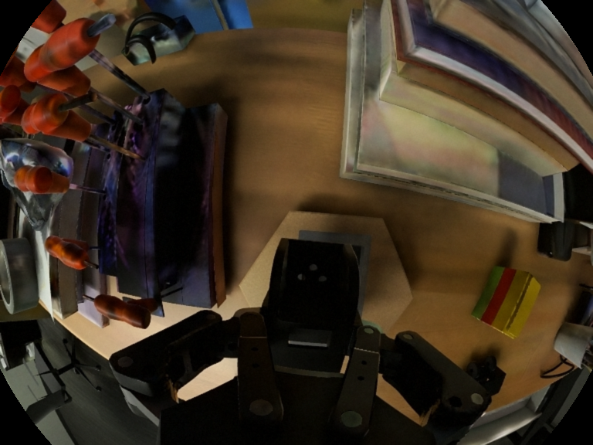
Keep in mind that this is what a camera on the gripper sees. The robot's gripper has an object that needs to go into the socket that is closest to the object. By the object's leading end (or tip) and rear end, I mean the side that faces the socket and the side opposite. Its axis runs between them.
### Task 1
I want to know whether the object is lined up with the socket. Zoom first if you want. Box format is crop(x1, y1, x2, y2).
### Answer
crop(180, 160, 420, 400)
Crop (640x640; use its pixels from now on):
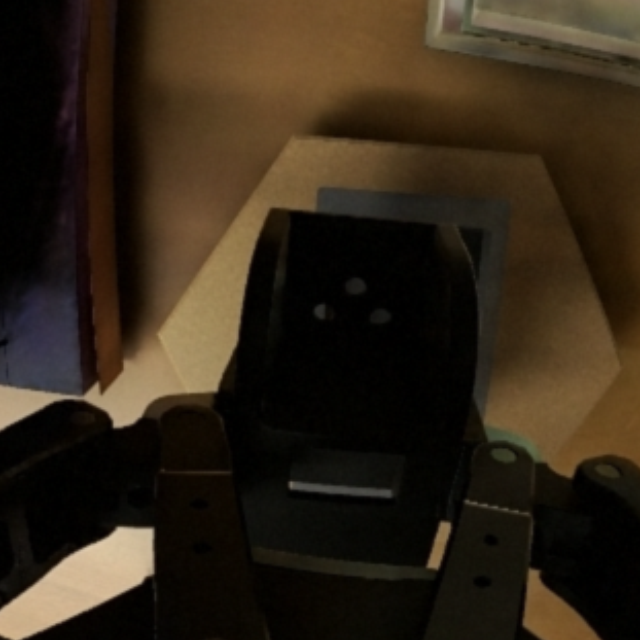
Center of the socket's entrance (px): [399, 359]
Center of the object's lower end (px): [345, 363]
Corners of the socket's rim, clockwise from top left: [332, 216], [492, 229], [457, 483], [308, 474]
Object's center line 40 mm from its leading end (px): [341, 460]
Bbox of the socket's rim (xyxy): [308, 216, 492, 483]
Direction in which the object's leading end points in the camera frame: [0.07, -0.20, 0.98]
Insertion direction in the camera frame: [0.06, 0.03, 1.00]
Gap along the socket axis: 29 mm
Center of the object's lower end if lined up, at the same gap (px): [408, 391]
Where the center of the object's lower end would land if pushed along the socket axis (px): [346, 336]
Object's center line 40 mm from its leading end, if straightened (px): [344, 422]
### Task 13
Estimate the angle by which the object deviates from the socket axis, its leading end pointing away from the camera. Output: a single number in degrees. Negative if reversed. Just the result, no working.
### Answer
-13.0
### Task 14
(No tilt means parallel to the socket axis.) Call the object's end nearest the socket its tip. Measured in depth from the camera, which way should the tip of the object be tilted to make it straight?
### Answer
Away from the camera
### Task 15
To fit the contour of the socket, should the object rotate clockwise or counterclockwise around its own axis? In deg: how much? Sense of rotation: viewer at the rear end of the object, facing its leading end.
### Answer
Counterclockwise, 0.8°
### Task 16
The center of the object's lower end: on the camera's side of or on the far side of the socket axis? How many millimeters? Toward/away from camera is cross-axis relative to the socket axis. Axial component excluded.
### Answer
Camera's side, 10 mm
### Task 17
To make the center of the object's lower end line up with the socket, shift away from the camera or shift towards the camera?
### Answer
Away
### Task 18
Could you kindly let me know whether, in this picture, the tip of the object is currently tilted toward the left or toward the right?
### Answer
The tip is tilted toward the right.
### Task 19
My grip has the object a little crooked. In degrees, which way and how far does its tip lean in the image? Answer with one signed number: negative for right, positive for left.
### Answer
-2.9°
